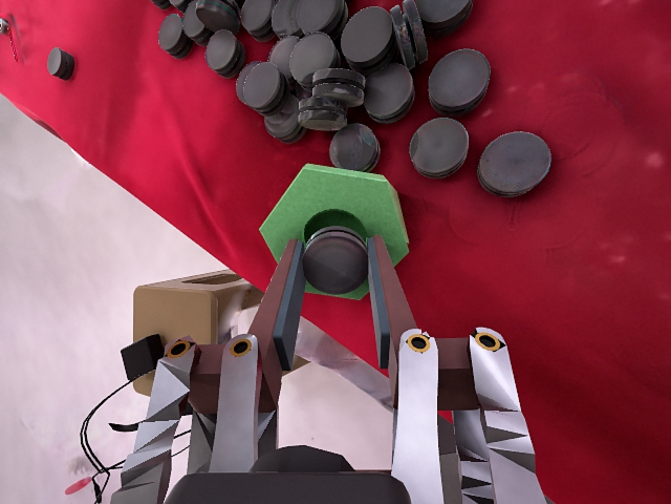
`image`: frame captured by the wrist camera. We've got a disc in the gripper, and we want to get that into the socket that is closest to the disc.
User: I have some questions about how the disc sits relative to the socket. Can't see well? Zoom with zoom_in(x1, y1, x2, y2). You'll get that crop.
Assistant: zoom_in(260, 170, 400, 310)
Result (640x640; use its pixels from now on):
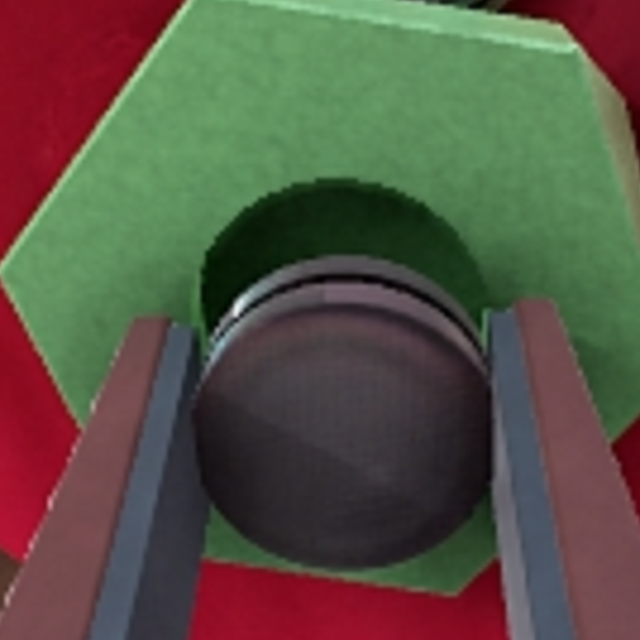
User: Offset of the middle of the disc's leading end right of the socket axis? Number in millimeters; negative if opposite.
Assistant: 1.7
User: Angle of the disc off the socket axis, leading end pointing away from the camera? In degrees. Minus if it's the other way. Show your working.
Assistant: Leading end at [347, 388]
10 mm back along its center line: [345, 431]
If it were straight, that would be at [343, 429]
The difference has a component of 2.6 px away from the camera
At about 8.28 px/mm, that's 2.6 / 8.28 = 0.3 mm
Its back end leans asin(0.3 / 10) = 2° that way, so its leading end points toward the camera
Final answer: -2
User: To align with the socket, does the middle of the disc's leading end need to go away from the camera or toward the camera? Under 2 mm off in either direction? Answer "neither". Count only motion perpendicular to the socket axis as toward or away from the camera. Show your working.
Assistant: Leading end at [347, 388], socket at [339, 325]
Gap along the axis ≈ 6.8 mm
Pushed straight in, it lands at [349, 364]
Its miss has a component of 37.7 px away from the camera
Scale that way ≈ 7.74 px/mm
Offset = 37.7 / 7.74 = 4.9 mm
Final answer: toward
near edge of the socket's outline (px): [354, 179]
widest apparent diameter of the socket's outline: 299 px
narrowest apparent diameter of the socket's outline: 276 px
